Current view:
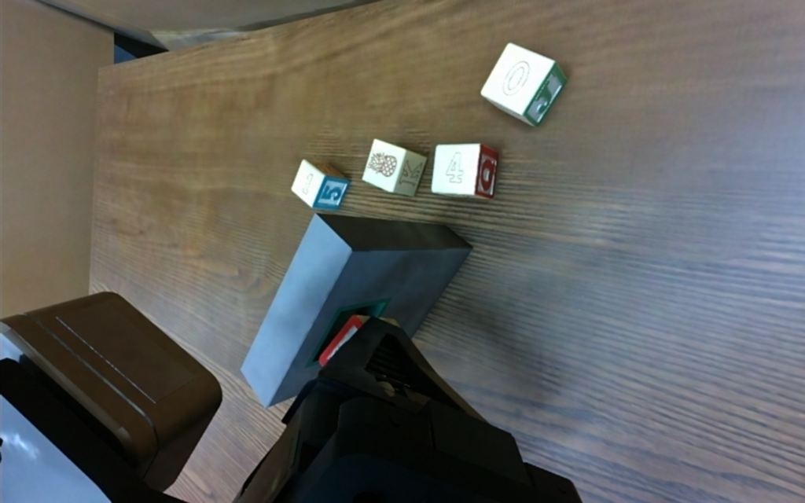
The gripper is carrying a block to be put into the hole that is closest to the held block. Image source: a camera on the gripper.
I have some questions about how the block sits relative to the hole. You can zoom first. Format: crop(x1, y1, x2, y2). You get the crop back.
crop(220, 240, 410, 430)
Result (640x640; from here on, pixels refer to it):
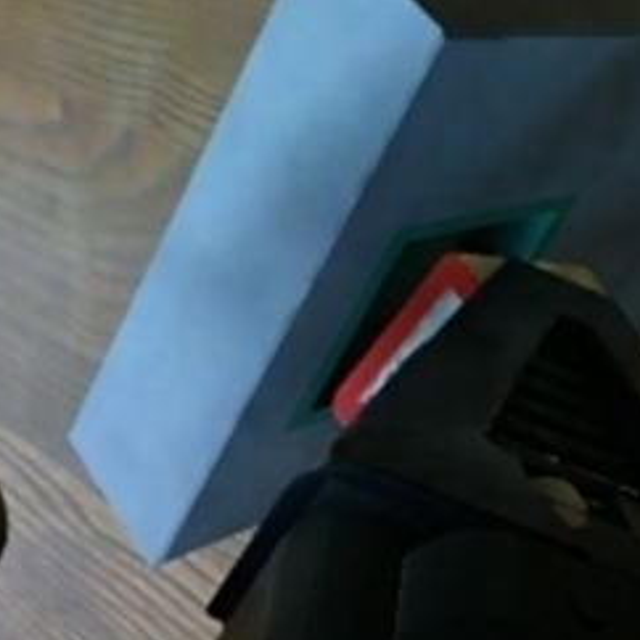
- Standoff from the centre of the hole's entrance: 12 mm
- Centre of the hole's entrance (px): (438, 307)
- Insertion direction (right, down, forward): [-0.66, -0.60, 0.45]

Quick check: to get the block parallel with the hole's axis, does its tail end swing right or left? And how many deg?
Right, 6 degrees

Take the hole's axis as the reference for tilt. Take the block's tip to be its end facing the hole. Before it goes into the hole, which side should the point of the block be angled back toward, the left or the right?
It should be angled back toward the left.

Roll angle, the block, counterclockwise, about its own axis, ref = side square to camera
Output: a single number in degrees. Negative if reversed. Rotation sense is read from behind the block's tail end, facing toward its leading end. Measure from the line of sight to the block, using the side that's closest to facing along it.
31
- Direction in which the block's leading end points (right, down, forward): [-0.57, -0.61, 0.56]

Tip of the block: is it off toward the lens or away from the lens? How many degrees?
Away from the lens, 6°

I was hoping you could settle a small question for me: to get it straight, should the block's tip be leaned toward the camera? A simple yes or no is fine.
Yes

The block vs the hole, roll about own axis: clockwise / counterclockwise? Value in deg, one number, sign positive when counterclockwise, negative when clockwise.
-10

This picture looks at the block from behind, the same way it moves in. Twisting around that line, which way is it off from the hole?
Clockwise.
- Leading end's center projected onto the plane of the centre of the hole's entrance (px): (412, 271)
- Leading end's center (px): (461, 328)

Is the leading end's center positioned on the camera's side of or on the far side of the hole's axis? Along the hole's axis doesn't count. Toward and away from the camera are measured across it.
Camera's side
